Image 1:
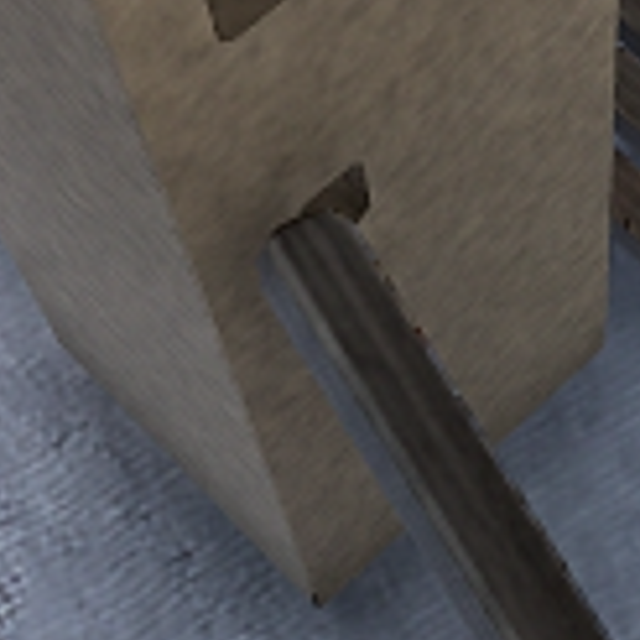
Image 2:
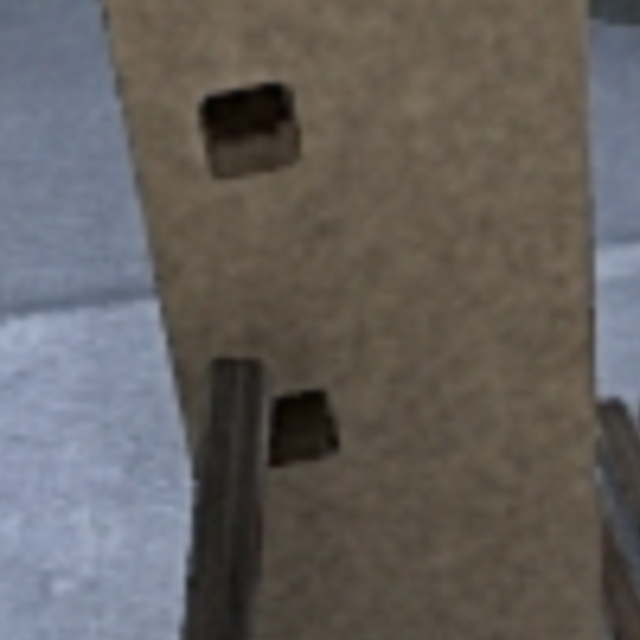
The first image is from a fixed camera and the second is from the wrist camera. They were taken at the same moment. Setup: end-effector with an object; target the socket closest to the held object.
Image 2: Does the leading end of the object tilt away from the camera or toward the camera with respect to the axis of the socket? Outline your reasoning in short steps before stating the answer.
Leading end at (239, 372)
20 mm back along its center line: (226, 542)
If it were straight, that would be at (268, 502)
The difference has a component of 35.4 px away from the camera
At about 9.13 px/mm, that's 35.4 / 9.13 = 3.9 mm
Its back end leans asin(3.9 / 20) = 11° that way, so its leading end points toward the camera
So: Toward
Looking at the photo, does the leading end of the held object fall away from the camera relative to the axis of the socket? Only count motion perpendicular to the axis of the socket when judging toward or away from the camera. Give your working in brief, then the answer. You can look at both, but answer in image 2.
Image 2: leading end at (239, 372), socket at (294, 429)
Image 1: leading end at (289, 227), socket at (323, 220)
Let g be the gap along the axis, d the offset away from image 2's camera, and s the offset to the right in image 2
s ≈ -3.8 mm
In image 2 it looks -6.3 mm out along the axis: 0.59 g + 0.81 d + 0.01 s = -6.3
In image 1 it looks -1.3 mm out along the axis: 0.92 g + 0.39 d + 0.08 s = -1.3
Solving: g = 3.2 mm, d = -10.0 mm
So: No
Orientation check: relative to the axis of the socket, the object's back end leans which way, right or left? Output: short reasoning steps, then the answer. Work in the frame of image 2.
Leading end at (239, 372)
20 mm back along its center line: (226, 542)
If it were straight, that would be at (268, 502)
The difference has a component of 50.7 px left
At about 11.59 px/mm, that's 50.7 / 11.59 = 4.4 mm
Its back end leans asin(4.4 / 20) = 13° that way, so its leading end points right
So: Left
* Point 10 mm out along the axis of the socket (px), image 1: (421, 313)
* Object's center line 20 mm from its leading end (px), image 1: (450, 488)
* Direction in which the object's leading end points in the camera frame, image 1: [-0.52, -0.84, 0.16]
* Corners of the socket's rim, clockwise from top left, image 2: (246, 401), (332, 385), (341, 455), (257, 471)
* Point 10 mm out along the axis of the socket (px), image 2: (309, 490)
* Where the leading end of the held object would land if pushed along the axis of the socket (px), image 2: (235, 353)
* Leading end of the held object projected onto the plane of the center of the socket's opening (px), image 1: (258, 197)
